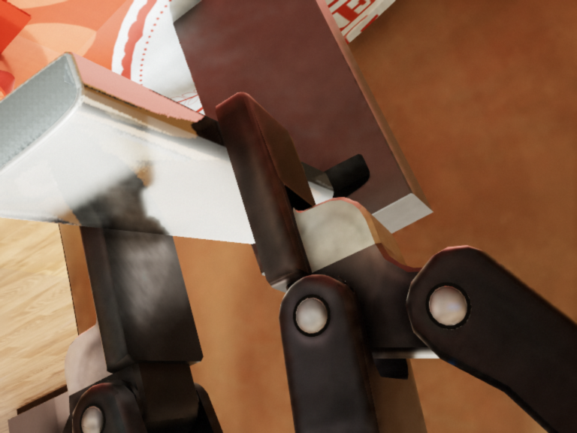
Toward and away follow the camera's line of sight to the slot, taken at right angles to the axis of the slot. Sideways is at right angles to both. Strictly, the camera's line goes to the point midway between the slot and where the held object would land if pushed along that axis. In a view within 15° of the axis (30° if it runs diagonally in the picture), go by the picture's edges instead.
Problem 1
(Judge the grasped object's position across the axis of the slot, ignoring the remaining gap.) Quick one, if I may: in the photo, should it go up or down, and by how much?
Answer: Up, 9 mm

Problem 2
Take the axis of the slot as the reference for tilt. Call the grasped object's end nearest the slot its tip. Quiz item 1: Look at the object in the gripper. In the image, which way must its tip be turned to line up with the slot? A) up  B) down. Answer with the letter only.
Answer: B

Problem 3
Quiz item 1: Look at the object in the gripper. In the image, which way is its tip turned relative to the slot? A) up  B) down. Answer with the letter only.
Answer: A

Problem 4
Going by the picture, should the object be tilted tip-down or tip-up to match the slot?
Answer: tip-down

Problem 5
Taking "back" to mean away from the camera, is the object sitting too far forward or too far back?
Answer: too far back

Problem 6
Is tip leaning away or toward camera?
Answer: away
